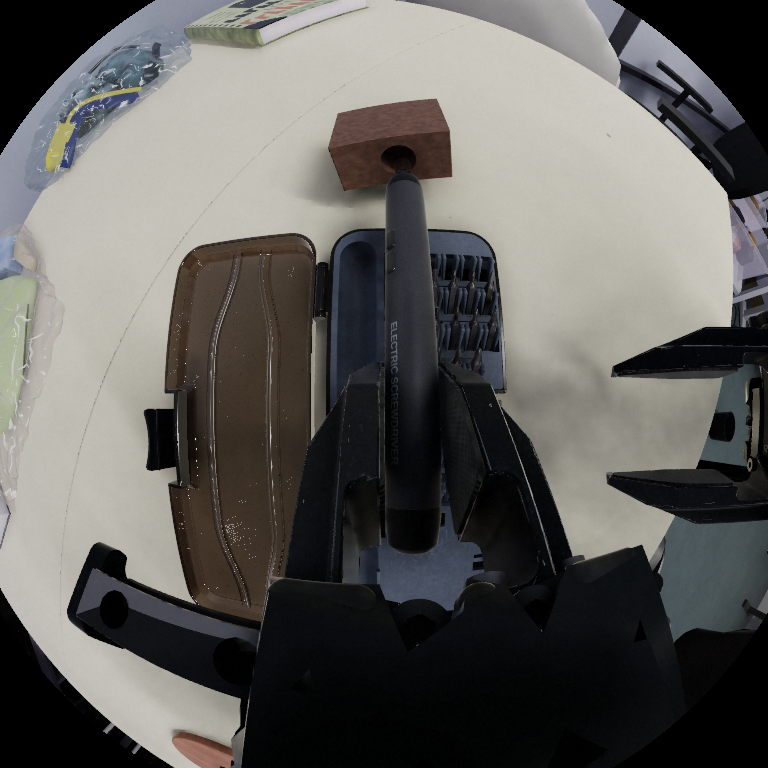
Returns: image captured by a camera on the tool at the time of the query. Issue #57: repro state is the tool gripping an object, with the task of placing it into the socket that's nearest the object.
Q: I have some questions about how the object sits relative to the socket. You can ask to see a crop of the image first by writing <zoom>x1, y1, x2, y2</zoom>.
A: <zoom>330, 70, 490, 230</zoom>
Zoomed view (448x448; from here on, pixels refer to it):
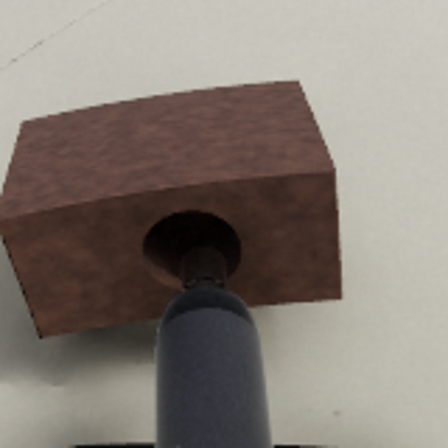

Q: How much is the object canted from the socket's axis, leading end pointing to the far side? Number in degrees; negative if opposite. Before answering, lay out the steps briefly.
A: If it were straight, the object would be seen about 32° from end-on
It's seen about 34° from end-on
Its tail end leans 34 - 32 = 2° to the far side, so its leading end points to the near side
Final answer: -2

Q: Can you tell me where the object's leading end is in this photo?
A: (203, 262)

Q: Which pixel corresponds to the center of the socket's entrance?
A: (191, 252)

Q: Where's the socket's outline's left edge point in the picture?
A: (141, 255)

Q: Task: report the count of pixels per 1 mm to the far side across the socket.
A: 4.5

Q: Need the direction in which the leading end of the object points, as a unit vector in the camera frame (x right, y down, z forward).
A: [0.00, -0.97, 0.25]

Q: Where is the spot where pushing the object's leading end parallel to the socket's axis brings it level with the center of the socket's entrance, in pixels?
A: (201, 248)

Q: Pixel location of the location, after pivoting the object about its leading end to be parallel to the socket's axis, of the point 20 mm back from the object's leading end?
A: (209, 325)
